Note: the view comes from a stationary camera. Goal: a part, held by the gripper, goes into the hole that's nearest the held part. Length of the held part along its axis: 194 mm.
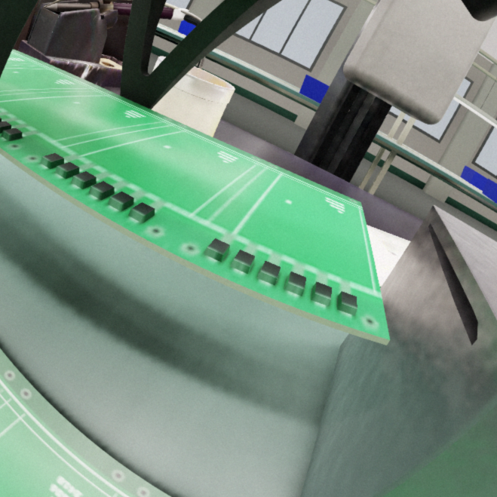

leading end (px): [369, 245]
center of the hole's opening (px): [444, 262]
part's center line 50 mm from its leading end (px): [197, 170]
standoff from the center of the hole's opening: 22.0 mm
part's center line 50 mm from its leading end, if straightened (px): [214, 155]
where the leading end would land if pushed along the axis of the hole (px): [437, 282]
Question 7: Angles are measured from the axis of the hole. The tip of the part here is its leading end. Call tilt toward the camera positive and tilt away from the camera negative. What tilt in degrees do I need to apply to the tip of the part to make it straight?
+8°
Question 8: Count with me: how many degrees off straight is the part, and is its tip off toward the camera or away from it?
8 degrees, away from the camera.
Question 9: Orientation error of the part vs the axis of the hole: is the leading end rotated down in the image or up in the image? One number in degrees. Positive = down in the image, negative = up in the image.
-6
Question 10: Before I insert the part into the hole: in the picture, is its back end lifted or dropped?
Dropped
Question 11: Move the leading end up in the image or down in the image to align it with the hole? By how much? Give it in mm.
up, 5.9 mm
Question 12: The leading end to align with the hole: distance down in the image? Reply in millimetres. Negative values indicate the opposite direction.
-5.9
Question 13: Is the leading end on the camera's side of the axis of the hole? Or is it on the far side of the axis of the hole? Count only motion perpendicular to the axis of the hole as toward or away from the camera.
camera's side
